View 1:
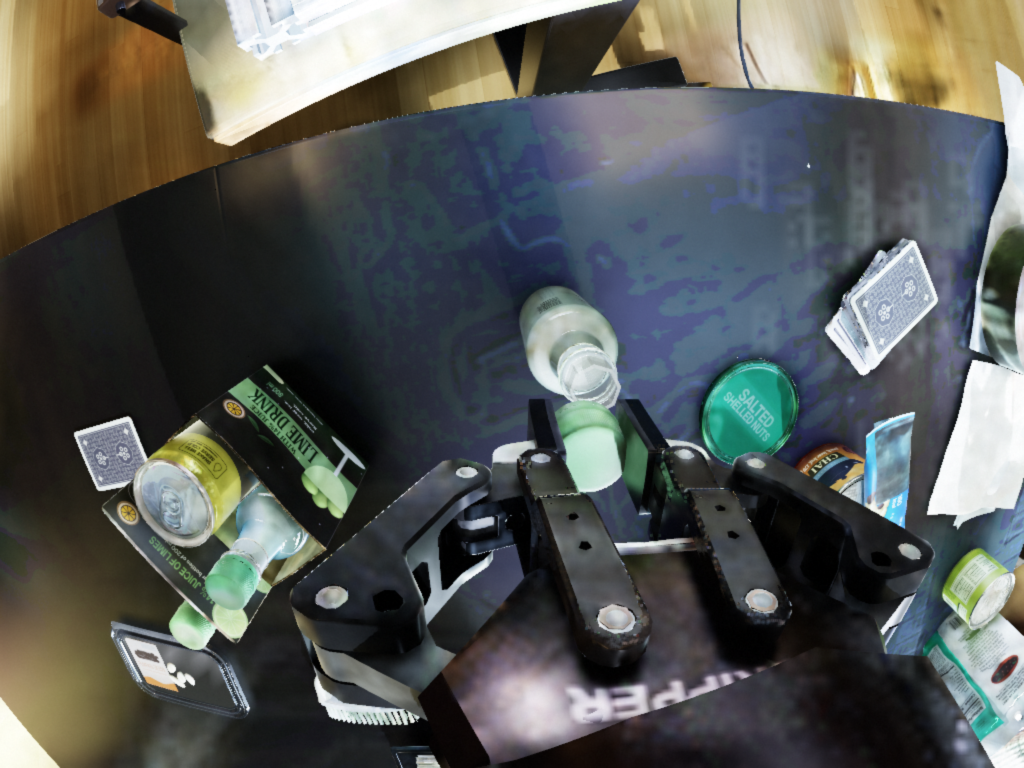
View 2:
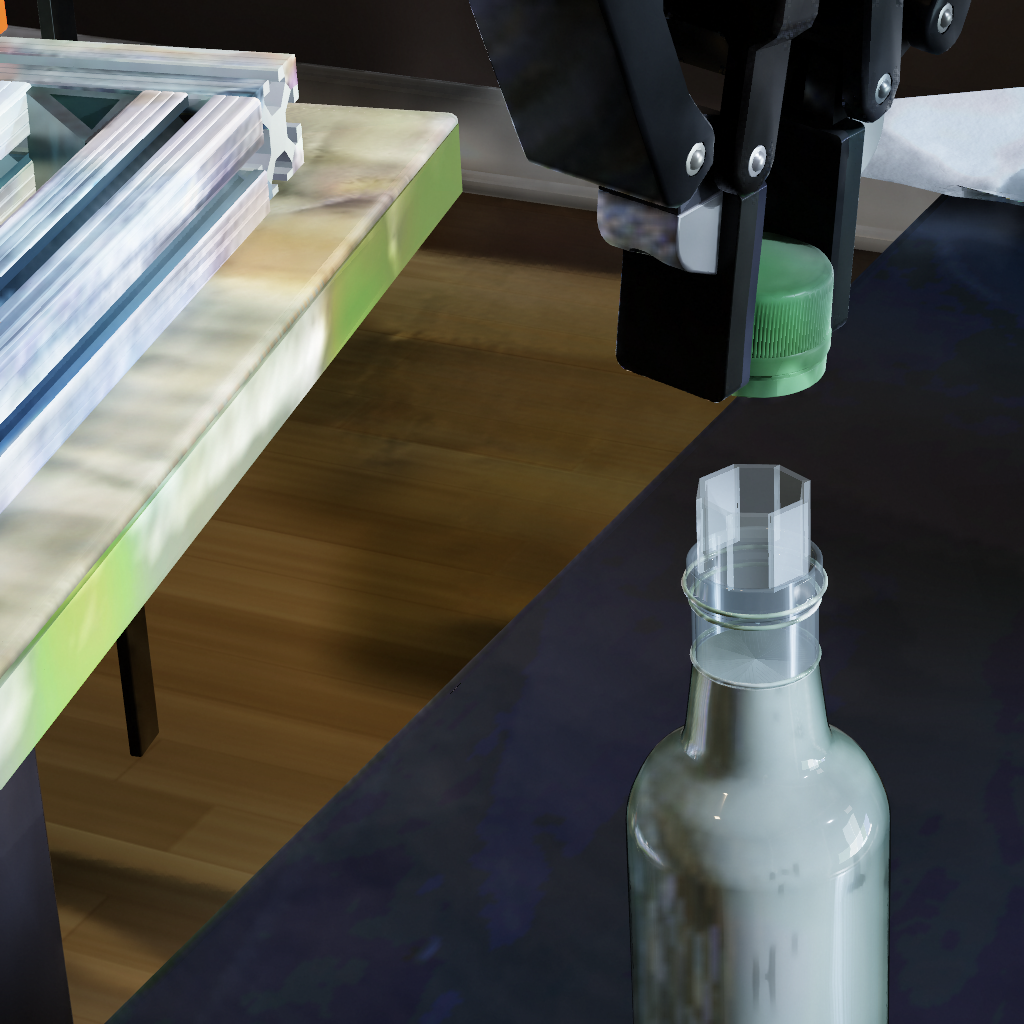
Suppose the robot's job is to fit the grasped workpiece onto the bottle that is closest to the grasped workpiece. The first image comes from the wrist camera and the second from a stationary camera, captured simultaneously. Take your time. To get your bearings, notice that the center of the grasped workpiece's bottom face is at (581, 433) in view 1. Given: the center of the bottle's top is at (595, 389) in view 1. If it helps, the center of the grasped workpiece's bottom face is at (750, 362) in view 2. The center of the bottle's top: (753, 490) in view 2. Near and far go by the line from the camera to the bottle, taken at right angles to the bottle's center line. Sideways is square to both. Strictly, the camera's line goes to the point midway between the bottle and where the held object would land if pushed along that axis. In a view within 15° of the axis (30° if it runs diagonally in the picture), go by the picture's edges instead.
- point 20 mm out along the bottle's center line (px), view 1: (605, 406)
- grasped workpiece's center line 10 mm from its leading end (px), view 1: (586, 447)
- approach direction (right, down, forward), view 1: [-0.02, -0.29, 0.96]
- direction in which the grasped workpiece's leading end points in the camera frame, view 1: [-0.04, -0.37, 0.93]
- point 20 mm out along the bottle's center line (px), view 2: (752, 386)
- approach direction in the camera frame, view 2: [0.05, 0.88, 0.47]
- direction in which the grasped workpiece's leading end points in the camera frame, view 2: [-0.02, 0.86, 0.51]
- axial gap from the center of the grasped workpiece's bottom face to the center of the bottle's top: 30.1 mm
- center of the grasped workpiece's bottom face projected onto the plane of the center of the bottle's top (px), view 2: (752, 522)
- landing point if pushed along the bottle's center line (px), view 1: (570, 404)
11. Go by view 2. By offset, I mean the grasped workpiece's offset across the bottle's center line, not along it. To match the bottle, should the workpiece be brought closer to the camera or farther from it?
Farther
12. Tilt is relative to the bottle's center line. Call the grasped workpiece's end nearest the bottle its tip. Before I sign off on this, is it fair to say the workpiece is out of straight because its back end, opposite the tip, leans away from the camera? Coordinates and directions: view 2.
No
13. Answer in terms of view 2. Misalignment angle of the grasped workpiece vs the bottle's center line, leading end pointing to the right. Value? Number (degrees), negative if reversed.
-4
